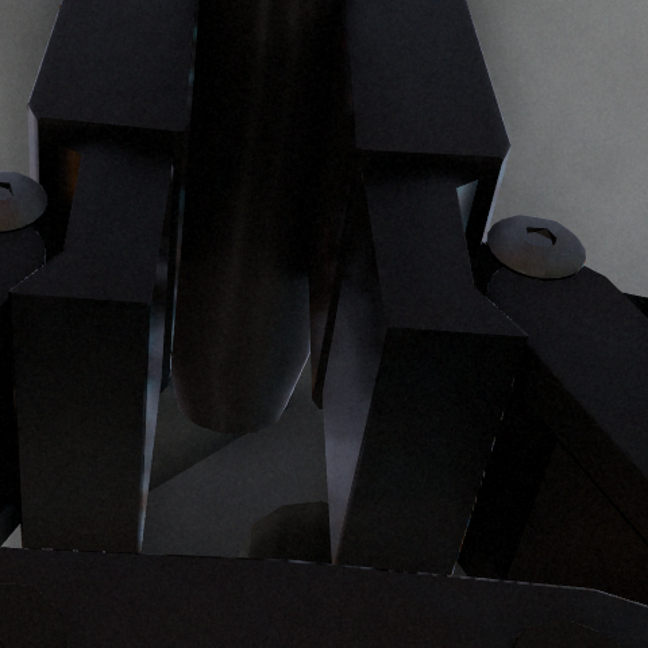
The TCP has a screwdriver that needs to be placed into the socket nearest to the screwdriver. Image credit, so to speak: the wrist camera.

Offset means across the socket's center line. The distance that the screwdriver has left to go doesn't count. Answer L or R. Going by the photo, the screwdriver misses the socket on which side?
L

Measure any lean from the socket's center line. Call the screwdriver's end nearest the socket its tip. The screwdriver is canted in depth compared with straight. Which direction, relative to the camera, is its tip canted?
Toward the camera

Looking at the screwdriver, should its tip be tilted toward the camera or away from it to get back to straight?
away
